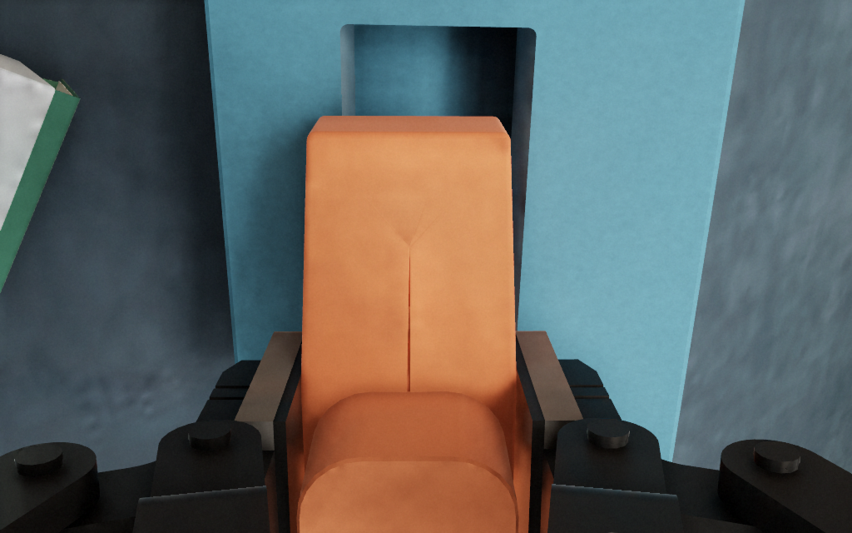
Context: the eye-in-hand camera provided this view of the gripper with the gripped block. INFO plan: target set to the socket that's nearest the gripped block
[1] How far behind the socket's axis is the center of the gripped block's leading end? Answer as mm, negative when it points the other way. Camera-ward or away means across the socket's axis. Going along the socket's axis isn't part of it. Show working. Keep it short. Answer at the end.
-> Leading end at [409, 293], socket at [434, 208]
Gap along the axis ≈ 8.8 mm
Pushed straight in, it lands at [410, 272]
Its miss has a component of 63.9 px away from the viewer
Scale that way ≈ 4.93 px/mm
Offset = 63.9 / 4.93 = 13.0 mm
Answer: 13.0
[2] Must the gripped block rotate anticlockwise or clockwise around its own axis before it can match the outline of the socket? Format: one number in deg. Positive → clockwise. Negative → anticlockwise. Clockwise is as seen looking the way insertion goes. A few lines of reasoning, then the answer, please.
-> Across its leading end, its midline runs from [323, 293] to [496, 293]
Matched to the socket, that would run from [323, 292] to [496, 294]
So it's rolled about 1° anticlockwise
Answer: 1
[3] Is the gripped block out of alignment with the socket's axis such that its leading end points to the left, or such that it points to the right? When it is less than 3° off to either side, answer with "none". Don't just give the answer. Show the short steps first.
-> Leading end at [409, 293]
50 mm back along its center line: [407, 418]
If it were straight, that would be at [404, 466]
The difference has a component of 2.7 px to the right
At about 7.67 px/mm, that's 2.7 / 7.67 = 0.4 mm
Its tail end leans asin(0.4 / 50) = 0° that way
Answer: none
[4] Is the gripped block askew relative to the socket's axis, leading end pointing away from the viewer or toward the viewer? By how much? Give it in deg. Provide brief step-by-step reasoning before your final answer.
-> Leading end at [409, 293]
50 mm back along its center line: [407, 418]
If it were straight, that would be at [404, 466]
The difference has a component of 45.8 px toward the viewer
At about 6.3 px/mm, that's 45.8 / 6.3 = 7.3 mm
Its tail end leans asin(7.3 / 50) = 8° that way, so its leading end points away from the viewer
Answer: away, 8°
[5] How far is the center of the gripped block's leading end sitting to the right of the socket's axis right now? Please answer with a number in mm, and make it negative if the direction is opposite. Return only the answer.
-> -4.4
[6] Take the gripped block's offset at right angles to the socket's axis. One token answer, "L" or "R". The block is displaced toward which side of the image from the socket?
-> L
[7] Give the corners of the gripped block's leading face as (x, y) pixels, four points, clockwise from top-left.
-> [317, 115], [500, 115], [492, 452], [328, 452]
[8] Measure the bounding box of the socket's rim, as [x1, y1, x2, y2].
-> [339, 24, 537, 363]
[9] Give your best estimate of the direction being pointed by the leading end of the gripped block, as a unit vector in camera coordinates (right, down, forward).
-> [-0.01, -0.29, 0.96]
